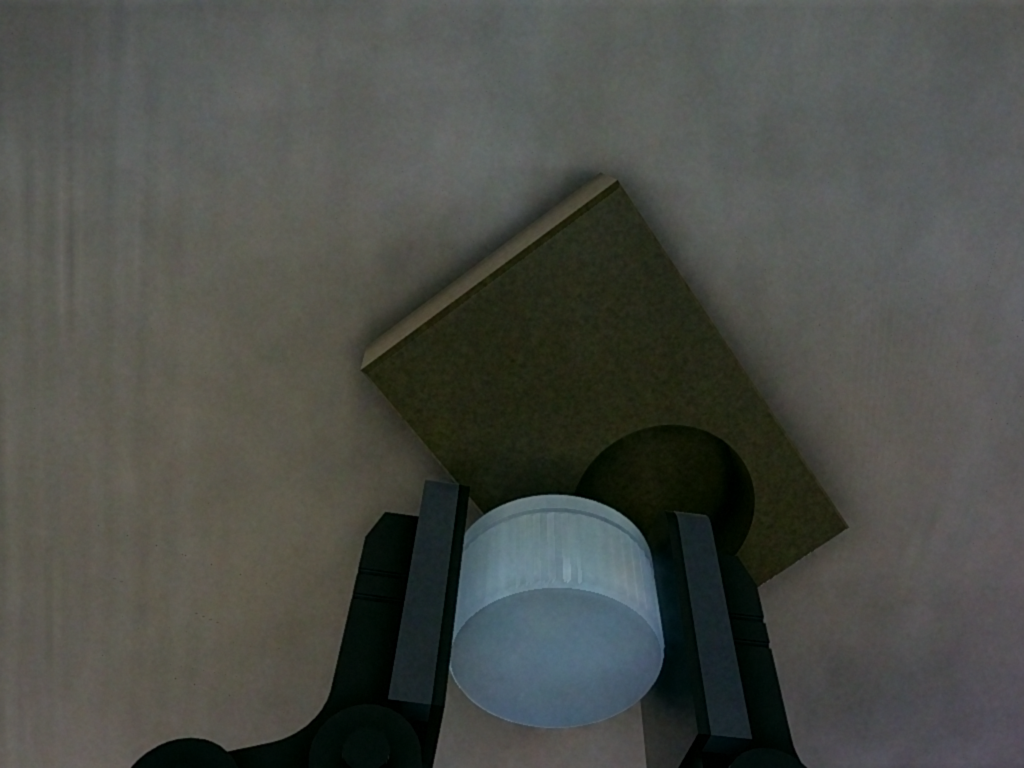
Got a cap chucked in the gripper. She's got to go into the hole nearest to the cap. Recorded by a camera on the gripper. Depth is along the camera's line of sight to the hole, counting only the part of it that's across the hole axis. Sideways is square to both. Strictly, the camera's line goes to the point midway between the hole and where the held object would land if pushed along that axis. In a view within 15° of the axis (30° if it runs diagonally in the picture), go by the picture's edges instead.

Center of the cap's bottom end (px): (552, 569)
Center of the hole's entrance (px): (663, 512)
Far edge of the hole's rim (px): (691, 587)
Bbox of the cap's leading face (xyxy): [453, 493, 651, 636]
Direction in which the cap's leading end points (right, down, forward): [0.01, -0.55, 0.84]
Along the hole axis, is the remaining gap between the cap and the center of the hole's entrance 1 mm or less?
No
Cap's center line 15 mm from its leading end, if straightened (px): (566, 625)
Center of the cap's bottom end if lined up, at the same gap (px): (689, 559)
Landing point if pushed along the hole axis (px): (539, 520)
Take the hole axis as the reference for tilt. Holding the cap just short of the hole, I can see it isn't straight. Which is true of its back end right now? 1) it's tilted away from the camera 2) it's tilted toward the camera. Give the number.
1
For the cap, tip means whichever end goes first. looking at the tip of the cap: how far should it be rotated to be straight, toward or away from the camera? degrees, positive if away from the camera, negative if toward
+12.1°
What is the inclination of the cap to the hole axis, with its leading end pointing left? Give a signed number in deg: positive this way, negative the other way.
-10.8
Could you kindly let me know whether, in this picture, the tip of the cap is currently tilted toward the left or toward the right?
The tip is tilted toward the right.
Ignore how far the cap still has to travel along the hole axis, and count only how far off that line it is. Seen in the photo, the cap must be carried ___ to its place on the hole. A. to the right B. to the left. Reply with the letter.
A
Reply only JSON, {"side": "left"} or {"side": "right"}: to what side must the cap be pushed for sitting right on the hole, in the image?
{"side": "right"}
